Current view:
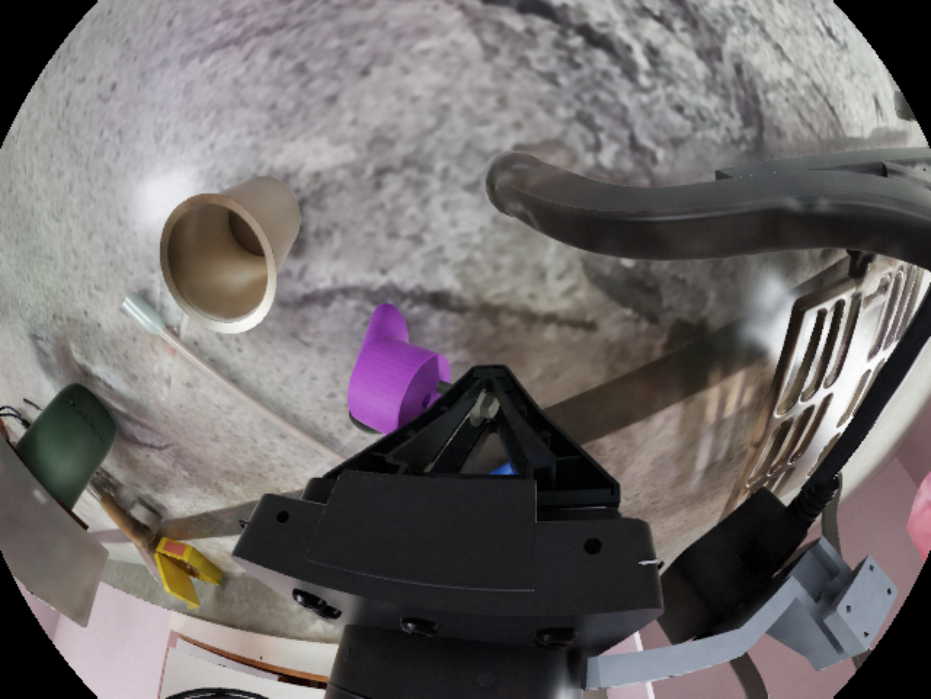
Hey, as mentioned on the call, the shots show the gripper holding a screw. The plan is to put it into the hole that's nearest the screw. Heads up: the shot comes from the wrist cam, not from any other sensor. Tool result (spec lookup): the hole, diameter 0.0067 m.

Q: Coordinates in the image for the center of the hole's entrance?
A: (426, 400)
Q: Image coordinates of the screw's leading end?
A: (438, 386)
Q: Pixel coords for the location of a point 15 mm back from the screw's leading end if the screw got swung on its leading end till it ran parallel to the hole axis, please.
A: (470, 398)
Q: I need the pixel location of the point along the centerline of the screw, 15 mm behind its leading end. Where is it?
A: (469, 397)
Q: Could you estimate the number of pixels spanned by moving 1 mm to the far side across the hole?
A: 1.0
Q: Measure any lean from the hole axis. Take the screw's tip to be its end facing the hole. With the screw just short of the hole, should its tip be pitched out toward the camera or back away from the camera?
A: Out toward the camera
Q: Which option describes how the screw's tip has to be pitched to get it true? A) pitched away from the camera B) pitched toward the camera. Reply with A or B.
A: B
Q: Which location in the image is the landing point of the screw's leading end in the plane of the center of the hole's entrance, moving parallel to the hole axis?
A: (432, 383)
